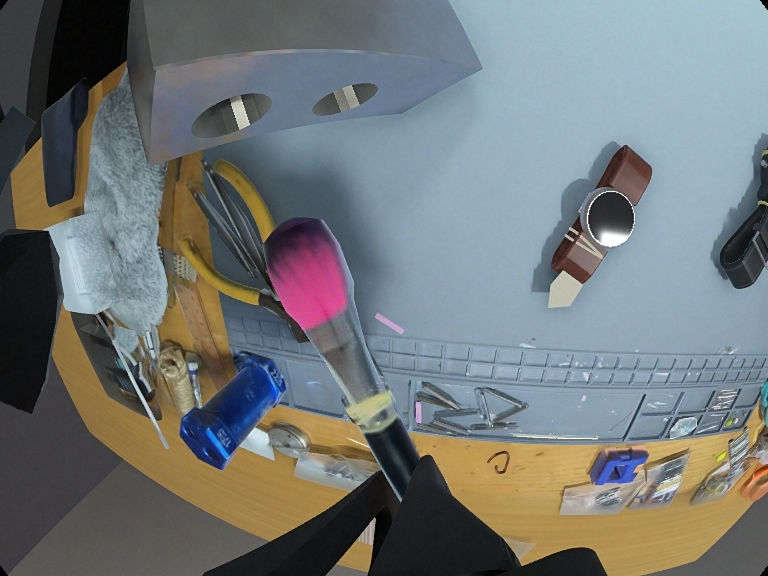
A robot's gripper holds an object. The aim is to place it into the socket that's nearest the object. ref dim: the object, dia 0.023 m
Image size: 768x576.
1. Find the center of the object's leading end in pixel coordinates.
(288, 221)

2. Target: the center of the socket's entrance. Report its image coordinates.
(232, 116)

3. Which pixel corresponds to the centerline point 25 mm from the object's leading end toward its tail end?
(320, 298)

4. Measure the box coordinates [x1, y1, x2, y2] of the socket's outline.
[191, 93, 271, 138]

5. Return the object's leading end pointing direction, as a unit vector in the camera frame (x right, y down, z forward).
[-0.39, -0.91, -0.10]

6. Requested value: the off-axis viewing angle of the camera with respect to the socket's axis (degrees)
65.9

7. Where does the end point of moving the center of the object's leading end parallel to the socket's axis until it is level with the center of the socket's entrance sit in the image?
(251, 122)

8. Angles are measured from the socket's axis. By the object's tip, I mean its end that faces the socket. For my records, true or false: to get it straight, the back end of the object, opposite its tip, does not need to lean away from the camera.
False

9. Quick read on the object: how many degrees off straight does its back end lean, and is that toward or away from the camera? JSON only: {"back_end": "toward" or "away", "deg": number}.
{"back_end": "toward", "deg": 7.8}

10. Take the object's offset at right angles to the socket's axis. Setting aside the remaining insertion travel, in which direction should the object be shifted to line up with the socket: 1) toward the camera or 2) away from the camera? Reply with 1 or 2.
1

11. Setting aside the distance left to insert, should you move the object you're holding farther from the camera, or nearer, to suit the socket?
Nearer

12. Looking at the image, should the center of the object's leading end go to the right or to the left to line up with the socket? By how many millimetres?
4.8 mm left

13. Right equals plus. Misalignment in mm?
4.8 mm

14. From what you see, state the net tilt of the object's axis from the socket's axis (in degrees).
7.8
